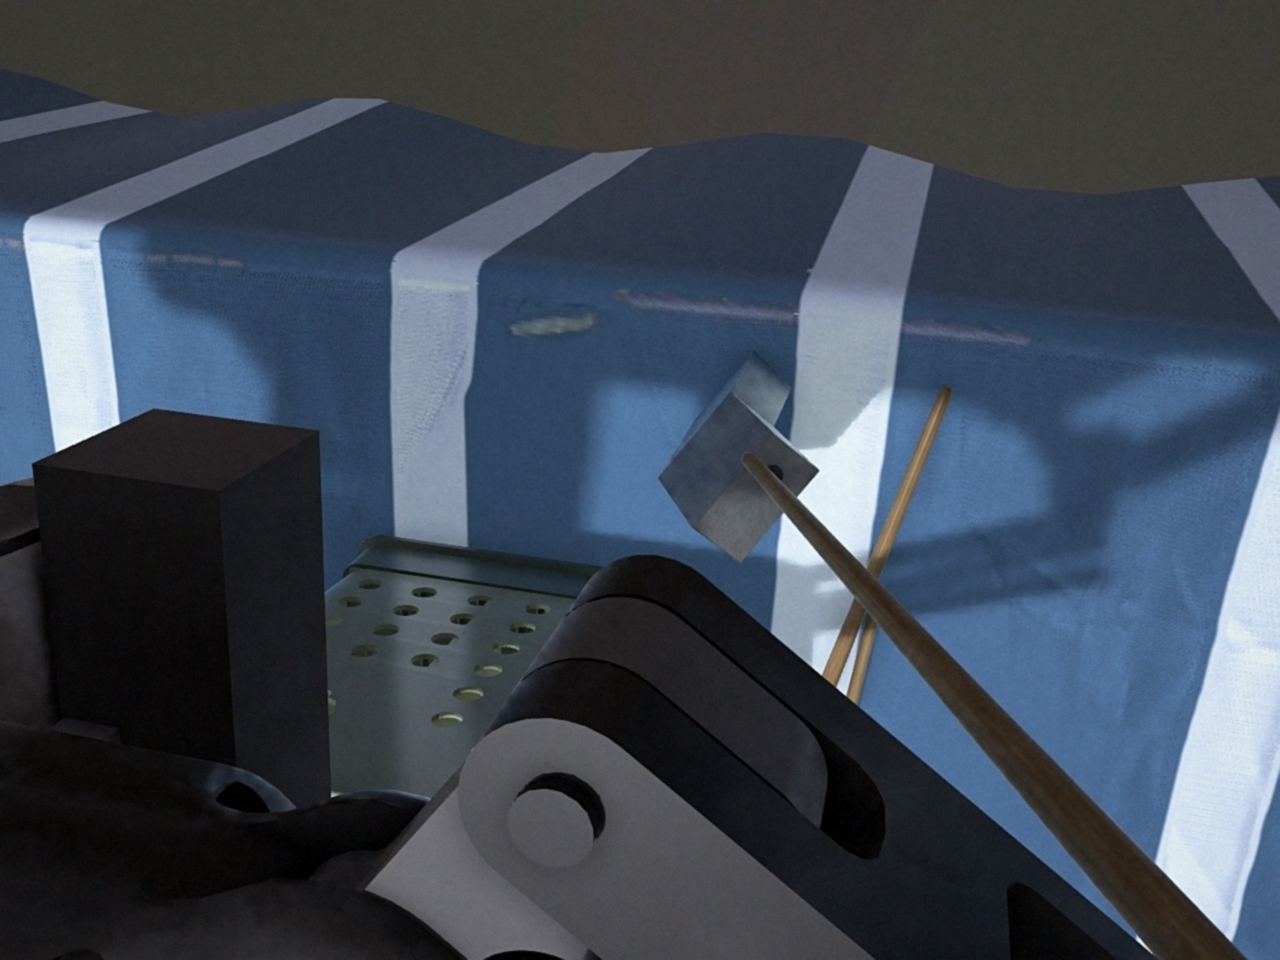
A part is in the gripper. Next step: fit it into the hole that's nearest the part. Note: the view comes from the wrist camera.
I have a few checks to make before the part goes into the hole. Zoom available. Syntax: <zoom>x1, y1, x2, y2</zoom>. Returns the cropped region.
<zoom>680, 380, 810, 510</zoom>
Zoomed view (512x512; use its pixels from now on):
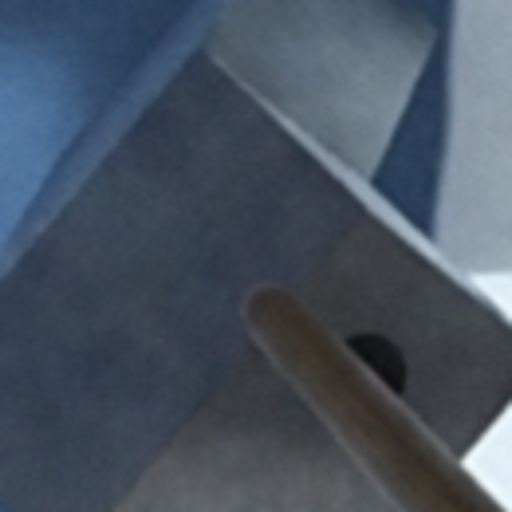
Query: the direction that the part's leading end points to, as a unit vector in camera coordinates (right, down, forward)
[-0.22, -0.34, 0.91]
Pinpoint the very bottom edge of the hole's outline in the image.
[361, 420]
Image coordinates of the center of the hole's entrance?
[362, 377]
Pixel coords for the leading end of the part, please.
[262, 302]
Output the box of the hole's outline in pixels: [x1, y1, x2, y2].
[318, 333, 406, 420]
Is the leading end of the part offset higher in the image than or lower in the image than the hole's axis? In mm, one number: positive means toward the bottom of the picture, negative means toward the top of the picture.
-6.2
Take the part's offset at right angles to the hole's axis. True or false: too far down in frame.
False
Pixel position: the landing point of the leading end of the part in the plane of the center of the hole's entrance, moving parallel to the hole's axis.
[255, 294]
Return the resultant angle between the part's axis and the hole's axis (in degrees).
0
